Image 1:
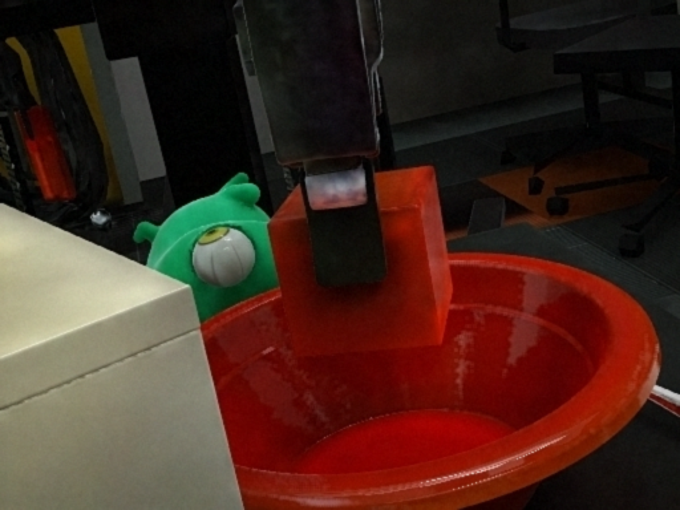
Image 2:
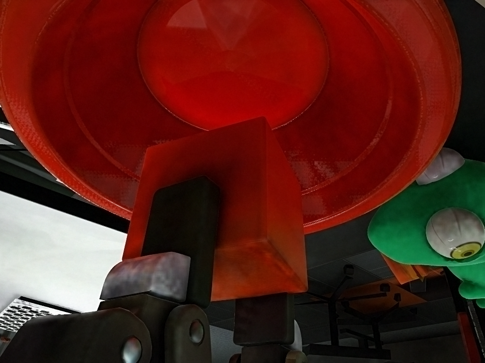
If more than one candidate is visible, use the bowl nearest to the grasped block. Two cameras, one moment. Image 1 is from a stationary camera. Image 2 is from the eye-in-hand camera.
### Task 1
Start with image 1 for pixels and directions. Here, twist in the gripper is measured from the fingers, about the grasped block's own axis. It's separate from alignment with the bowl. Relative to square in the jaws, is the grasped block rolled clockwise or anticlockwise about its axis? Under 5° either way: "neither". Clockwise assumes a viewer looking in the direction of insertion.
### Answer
clockwise
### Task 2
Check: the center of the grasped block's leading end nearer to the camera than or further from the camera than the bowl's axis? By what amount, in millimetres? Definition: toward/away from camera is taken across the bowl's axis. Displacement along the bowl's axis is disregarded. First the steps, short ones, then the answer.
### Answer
Image 1: leading end at x=377, y=323, bowl at x=381, y=349
Image 2: leading end at x=228, y=167, bowl at x=226, y=148
Let g be the gap along the axis, d the offset away from image 1's camera, and s the offset to the right in image 1
s ≈ 0.1 mm
In image 1 it looks 8.5 mm out along the axis: 0.91 g + 0.42 d = 8.5
In image 2 it looks 1.3 mm across the axis (right is positive): 0.65 d - 0.76 s = 1.3
Solving: g = 8.4 mm, d = 2.1 mm
=> 2.1 mm further
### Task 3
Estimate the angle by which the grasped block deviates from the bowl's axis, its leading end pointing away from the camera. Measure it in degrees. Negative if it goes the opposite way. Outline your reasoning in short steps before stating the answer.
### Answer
Leading end at x=377, y=323
10 mm back along its center line: x=372, y=296
If it were straight, that would be at x=372, y=296
The difference has a component of 0.2 px further from the camera
At about 1.13 px/mm, that's 0.2 / 1.13 = 0.2 mm
Its rear end leans asin(0.2 / 10) = 1° that way, so its leading end points nearer to the camera
=> -1
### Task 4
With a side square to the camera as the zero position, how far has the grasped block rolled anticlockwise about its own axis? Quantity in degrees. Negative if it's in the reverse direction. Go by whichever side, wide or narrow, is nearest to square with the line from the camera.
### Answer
-13
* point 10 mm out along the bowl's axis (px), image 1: x=377, y=322
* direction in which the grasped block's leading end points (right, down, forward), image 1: [0.18, 0.93, 0.31]
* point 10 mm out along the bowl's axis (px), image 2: x=225, y=167
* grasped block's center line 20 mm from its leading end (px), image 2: x=225, y=210
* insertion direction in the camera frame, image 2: [0.04, -0.82, 0.57]
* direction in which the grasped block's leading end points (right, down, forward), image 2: [0.03, -0.82, 0.57]
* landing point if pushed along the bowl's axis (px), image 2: x=229, y=151
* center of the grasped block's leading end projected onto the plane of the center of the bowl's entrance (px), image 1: x=381, y=346
